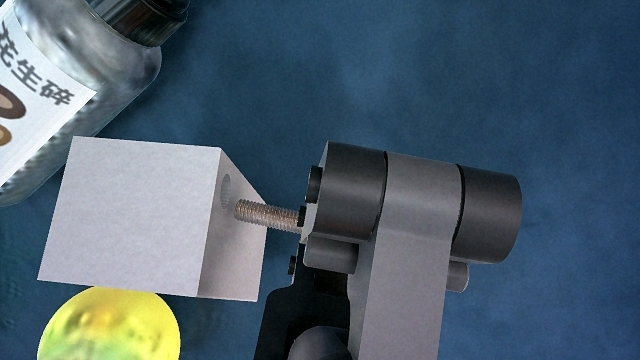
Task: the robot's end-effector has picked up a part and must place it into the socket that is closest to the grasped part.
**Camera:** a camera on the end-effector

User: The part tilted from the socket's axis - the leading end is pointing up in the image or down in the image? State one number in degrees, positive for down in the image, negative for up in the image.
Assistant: -7.1

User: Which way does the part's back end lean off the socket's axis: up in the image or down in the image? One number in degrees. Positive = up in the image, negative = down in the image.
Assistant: -7.1

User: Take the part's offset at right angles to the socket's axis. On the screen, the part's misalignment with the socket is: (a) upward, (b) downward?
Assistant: (b) downward

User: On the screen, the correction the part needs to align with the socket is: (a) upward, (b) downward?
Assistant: (a) upward

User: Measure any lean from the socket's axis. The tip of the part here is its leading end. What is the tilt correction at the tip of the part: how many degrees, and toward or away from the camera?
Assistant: 4.1° away from the camera

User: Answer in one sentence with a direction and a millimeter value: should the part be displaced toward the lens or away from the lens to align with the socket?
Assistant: It should be displaced 5.2 mm toward the lens.

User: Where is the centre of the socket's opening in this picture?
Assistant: (225, 191)

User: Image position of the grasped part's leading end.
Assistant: (236, 208)

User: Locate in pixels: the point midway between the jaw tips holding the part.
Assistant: (333, 236)

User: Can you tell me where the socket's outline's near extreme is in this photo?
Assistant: (220, 190)

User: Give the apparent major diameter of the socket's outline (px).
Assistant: 35 px

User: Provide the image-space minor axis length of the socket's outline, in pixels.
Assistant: 10 px

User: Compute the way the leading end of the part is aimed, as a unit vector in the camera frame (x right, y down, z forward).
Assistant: [-0.98, -0.21, 0.02]

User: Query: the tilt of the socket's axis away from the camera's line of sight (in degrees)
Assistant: 73.8°

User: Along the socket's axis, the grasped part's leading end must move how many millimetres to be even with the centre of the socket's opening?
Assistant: 3.0 mm

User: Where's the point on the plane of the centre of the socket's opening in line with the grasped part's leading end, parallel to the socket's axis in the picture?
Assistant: (228, 208)
